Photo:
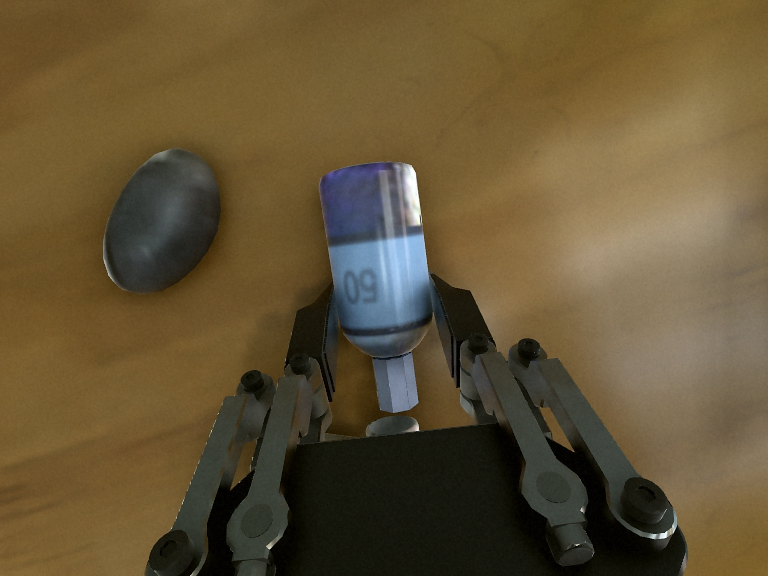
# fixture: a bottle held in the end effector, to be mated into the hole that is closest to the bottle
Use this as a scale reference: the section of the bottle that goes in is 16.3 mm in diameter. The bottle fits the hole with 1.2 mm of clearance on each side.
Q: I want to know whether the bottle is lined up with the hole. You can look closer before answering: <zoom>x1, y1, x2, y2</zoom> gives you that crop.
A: <zoom>260, 240, 520, 500</zoom>
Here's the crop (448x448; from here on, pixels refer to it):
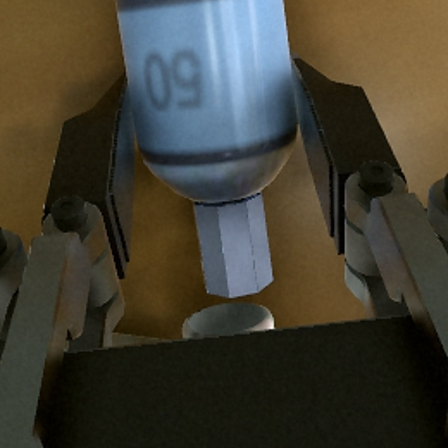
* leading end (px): (238, 281)
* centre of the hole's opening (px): (226, 317)
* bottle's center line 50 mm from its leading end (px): (210, 82)
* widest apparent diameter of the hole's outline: 78 px
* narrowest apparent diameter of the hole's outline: 30 px
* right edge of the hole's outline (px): (265, 312)
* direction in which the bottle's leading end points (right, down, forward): [0.14, 0.98, 0.13]
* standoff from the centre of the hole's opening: 7.6 mm
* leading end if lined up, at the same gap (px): (222, 287)
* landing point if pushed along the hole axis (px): (242, 311)
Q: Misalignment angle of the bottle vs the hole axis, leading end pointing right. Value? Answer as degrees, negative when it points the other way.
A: 1
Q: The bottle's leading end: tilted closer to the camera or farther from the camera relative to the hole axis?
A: farther
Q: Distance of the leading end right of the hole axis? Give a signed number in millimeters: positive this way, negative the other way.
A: 3.9
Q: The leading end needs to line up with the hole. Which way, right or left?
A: left
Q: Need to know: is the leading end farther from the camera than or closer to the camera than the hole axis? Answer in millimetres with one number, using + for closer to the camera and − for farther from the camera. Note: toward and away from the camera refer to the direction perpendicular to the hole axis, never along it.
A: -2.8
